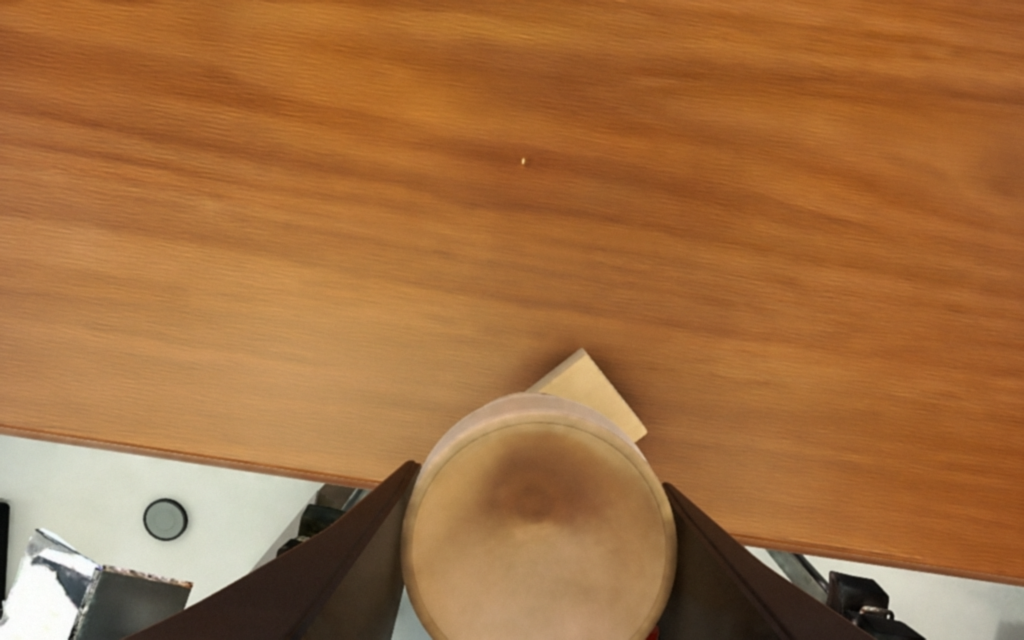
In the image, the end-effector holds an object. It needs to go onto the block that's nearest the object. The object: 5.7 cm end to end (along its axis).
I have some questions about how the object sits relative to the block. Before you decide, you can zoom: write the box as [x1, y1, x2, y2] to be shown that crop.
[380, 230, 790, 640]
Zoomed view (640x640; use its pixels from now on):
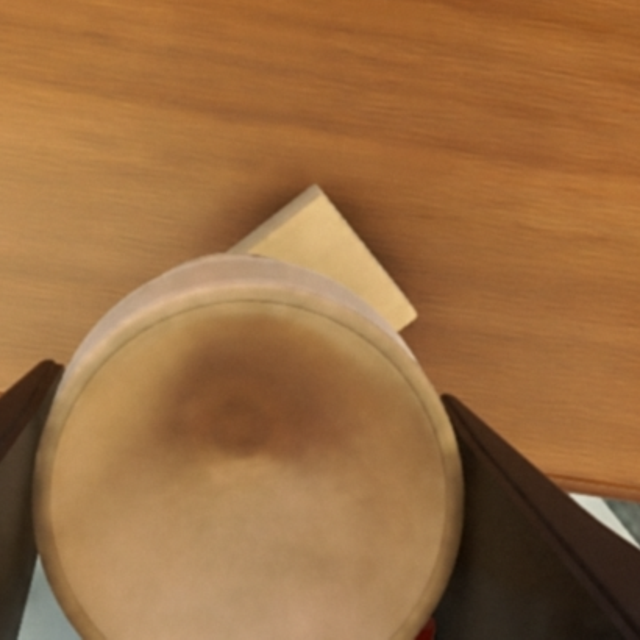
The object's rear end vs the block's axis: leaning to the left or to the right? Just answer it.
right
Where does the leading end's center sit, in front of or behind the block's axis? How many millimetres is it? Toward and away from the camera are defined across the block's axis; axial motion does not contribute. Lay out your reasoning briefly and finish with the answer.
Leading end at (234, 378), block at (307, 304)
Gap along the axis ≈ 18.3 mm
Pushed straight on, it lands at (233, 345)
Its miss has a component of 30.0 px away from the viewer
Scale that way ≈ 5.42 px/mm
Offset = 30.0 / 5.42 = 5.5 mm
So: 5.5 mm behind
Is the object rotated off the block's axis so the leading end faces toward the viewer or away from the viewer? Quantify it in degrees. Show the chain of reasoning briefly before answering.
If it were straight, the object would be seen about 18° from end-on
It's seen about 13° from end-on
Its rear end leans 18 - 13 = 5° toward the viewer, so its leading end points away from the viewer
So: 5° away
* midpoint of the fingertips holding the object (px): (236, 396)
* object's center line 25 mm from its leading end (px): (238, 420)
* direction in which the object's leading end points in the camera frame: [0.00, 0.00, 1.00]
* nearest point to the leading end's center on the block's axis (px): (316, 332)
